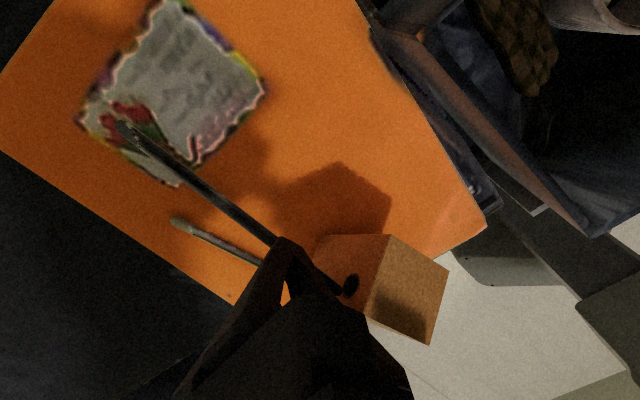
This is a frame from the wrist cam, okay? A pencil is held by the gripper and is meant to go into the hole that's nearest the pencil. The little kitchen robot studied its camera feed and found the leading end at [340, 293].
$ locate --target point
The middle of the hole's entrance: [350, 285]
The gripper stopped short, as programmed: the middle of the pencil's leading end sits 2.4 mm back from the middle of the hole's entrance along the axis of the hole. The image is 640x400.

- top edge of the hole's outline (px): [355, 274]
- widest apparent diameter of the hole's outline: 24 px
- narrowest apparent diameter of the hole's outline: 13 px
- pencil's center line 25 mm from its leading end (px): [303, 264]
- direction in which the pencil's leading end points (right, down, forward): [0.77, 0.62, 0.15]
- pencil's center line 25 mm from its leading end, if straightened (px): [301, 273]
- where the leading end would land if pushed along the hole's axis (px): [344, 294]

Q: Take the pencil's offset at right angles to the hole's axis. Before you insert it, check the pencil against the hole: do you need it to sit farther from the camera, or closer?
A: Closer

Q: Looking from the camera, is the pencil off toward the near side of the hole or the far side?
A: Far side

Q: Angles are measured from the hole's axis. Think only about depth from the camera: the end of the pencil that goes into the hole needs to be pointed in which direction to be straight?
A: Away from the camera

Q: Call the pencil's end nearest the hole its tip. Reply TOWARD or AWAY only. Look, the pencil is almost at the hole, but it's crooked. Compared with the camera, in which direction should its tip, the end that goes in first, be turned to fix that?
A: AWAY

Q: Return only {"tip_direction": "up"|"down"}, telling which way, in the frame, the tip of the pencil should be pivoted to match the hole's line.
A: {"tip_direction": "up"}

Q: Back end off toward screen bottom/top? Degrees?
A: Toward screen top, 10°
